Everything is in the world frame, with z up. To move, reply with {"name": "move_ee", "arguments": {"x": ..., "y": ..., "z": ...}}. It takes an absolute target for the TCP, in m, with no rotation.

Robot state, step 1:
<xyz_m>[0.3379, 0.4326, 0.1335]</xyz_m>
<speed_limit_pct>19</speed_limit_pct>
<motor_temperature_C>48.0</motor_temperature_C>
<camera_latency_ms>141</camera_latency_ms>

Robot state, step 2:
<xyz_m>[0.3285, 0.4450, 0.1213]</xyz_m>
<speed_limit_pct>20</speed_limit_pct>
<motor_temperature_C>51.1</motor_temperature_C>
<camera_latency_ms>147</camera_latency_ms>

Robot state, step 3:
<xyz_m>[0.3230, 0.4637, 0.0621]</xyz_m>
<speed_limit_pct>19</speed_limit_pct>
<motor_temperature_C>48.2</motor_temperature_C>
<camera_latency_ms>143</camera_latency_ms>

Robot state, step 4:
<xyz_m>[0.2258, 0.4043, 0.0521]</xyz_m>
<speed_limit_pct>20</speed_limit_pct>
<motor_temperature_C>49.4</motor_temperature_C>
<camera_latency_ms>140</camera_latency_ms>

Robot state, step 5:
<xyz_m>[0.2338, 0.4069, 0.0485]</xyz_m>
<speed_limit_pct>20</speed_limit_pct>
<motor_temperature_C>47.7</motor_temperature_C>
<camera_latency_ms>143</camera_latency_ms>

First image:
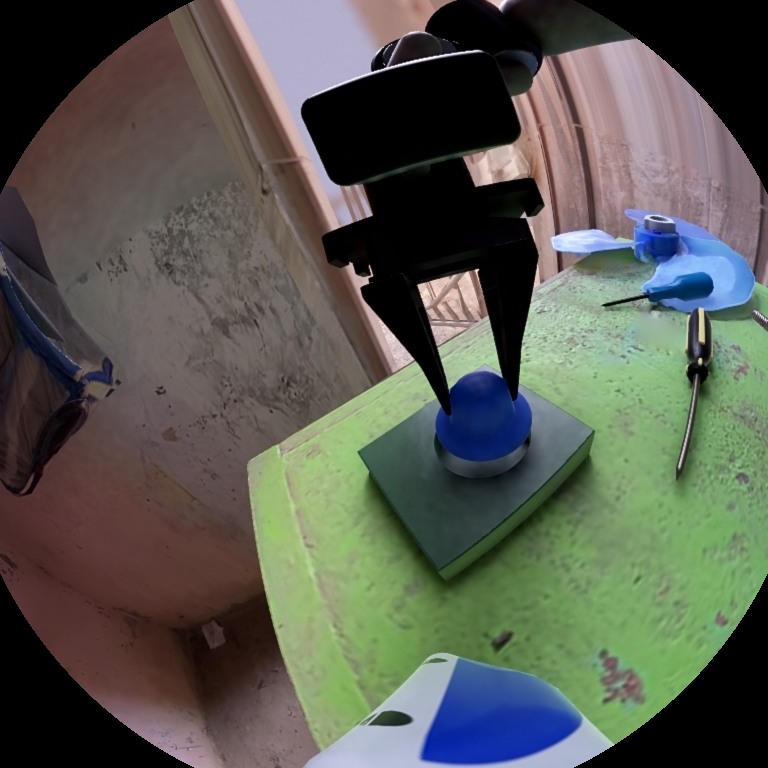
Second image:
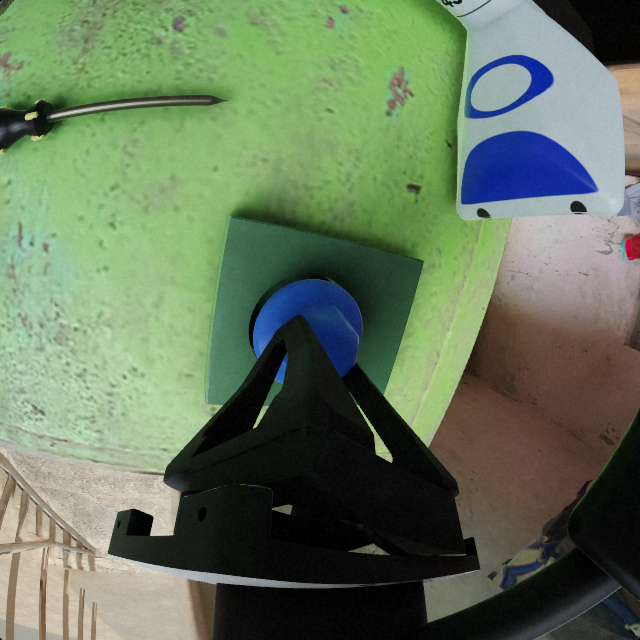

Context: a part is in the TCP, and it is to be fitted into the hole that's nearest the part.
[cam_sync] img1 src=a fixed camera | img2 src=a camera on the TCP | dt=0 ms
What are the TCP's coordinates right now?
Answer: [0.2338, 0.4069, 0.0485]
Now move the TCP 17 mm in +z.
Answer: {"name": "move_ee", "arguments": {"x": 0.2338, "y": 0.4069, "z": 0.0655}}
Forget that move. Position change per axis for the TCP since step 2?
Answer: [-0.0947, -0.0381, -0.0728]
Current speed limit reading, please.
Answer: 20%
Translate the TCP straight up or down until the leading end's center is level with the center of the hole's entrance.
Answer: {"name": "move_ee", "arguments": {"x": 0.2338, "y": 0.4069, "z": 0.0357}}
